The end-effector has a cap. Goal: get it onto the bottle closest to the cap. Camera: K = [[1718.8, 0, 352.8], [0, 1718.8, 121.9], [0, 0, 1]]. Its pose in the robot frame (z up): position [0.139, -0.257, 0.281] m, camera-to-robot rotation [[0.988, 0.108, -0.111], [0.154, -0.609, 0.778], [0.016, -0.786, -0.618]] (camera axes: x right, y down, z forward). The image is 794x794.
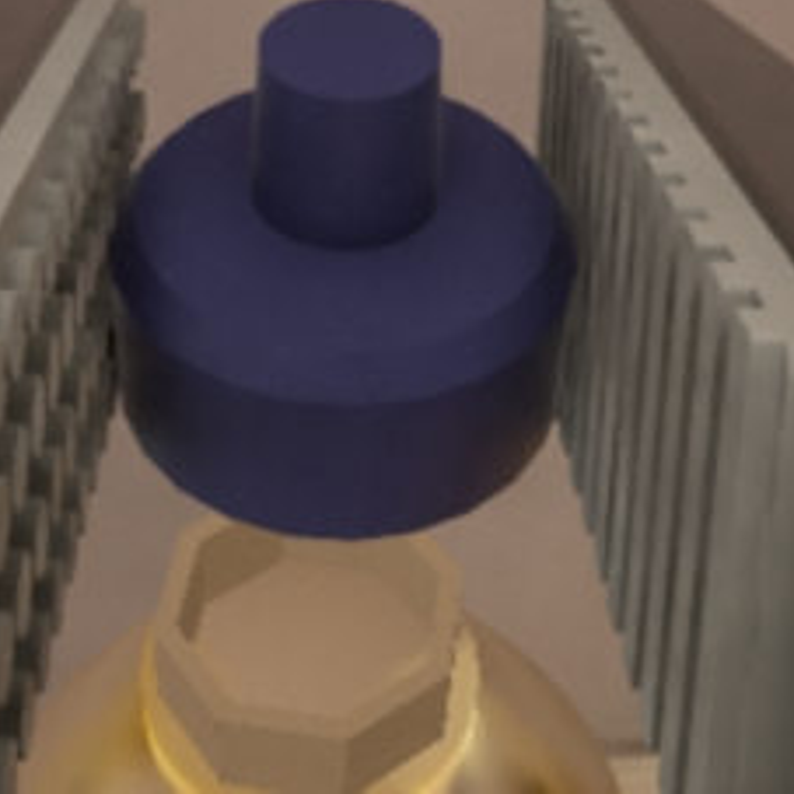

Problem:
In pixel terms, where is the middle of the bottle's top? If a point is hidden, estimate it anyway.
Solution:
[311, 600]
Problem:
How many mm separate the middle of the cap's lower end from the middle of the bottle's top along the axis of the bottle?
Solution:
20 mm
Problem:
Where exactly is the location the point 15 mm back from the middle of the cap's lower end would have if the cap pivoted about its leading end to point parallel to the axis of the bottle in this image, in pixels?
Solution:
[343, 158]
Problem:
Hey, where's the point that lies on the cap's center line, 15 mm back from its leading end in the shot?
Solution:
[346, 157]
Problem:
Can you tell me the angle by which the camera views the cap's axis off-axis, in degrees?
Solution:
44
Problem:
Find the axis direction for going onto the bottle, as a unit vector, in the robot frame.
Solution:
[0.00, 0.00, -1.00]
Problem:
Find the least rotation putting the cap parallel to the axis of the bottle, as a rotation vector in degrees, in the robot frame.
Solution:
[1, -1, 0]
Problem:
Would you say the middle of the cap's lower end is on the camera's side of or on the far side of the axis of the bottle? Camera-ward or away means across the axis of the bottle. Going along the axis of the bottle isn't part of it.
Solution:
far side
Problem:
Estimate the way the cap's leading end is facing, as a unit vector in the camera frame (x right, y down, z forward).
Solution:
[-0.03, 0.79, 0.61]
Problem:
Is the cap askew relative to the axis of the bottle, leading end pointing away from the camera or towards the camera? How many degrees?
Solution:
0 degrees
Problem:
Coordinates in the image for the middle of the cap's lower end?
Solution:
[339, 363]
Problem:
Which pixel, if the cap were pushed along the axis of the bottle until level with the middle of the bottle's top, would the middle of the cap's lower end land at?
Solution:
[336, 578]
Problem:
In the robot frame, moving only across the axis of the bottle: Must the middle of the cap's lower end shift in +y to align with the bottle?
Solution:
no
